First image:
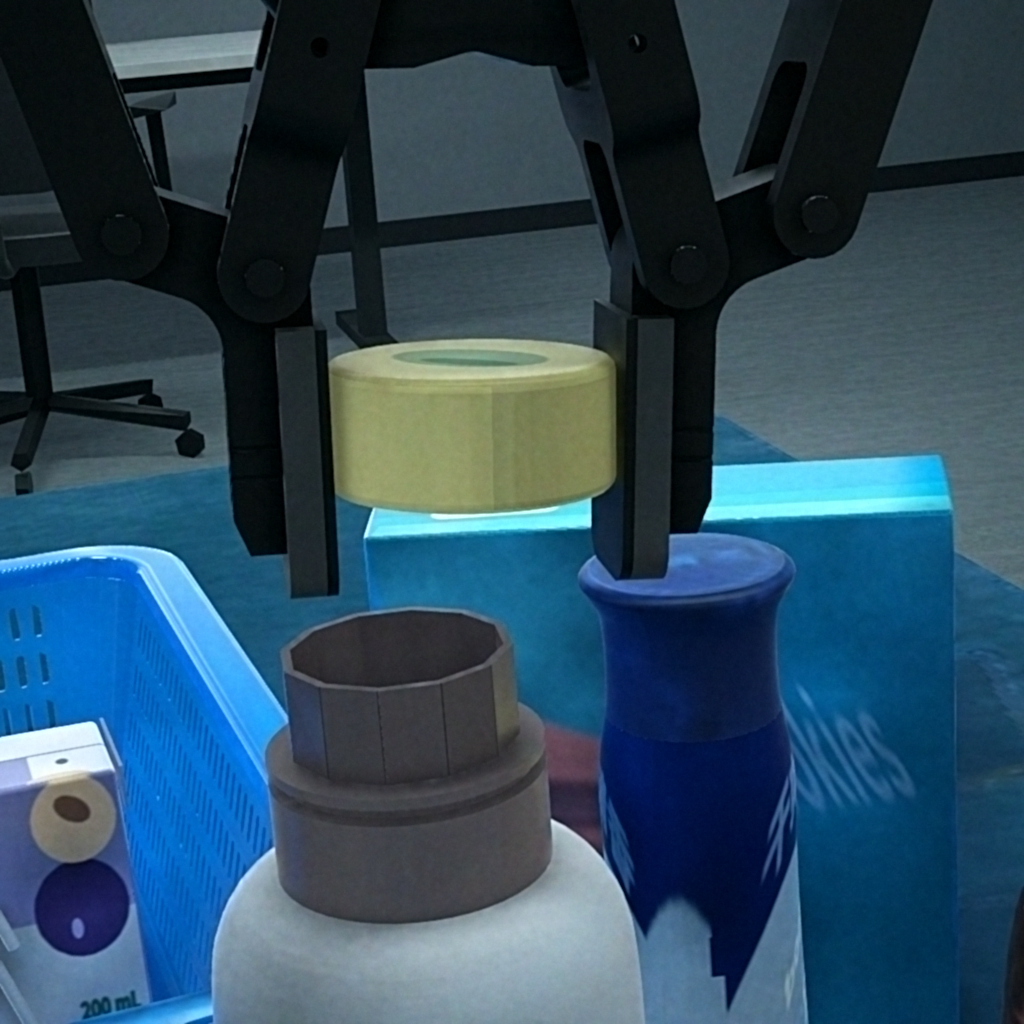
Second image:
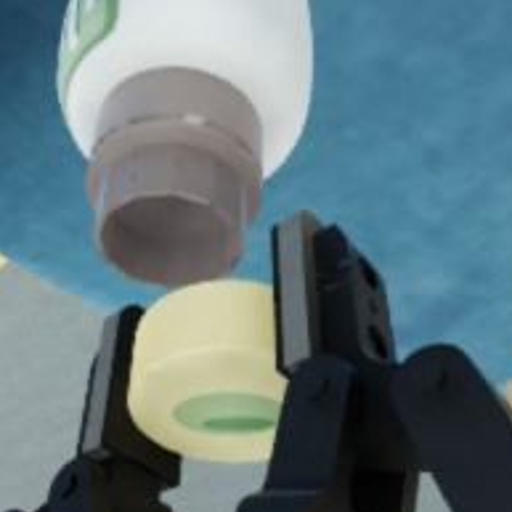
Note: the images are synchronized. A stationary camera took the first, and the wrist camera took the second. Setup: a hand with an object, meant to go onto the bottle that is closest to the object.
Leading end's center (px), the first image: [472, 485]
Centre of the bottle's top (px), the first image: [395, 646]
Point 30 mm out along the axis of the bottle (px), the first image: [377, 450]
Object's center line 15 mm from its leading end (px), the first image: [470, 379]
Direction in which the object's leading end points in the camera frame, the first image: [0.02, 0.98, 0.22]
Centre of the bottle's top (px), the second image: [168, 244]
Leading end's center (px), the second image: [232, 342]
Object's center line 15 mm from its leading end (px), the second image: [230, 402]
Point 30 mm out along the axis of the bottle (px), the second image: [157, 356]
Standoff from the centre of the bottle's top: 25.9 mm
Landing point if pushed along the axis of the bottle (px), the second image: [236, 245]
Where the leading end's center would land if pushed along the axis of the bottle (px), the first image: [485, 658]
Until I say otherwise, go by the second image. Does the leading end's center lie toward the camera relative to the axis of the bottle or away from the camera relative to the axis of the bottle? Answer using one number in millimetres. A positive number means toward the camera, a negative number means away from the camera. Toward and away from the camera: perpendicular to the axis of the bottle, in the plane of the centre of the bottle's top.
1.2
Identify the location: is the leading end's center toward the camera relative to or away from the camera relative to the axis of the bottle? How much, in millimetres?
Toward, 1.2 mm
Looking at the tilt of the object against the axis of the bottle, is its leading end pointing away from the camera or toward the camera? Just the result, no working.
Away
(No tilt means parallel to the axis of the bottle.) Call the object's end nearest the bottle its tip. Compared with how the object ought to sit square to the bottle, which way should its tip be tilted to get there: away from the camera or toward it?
Toward it
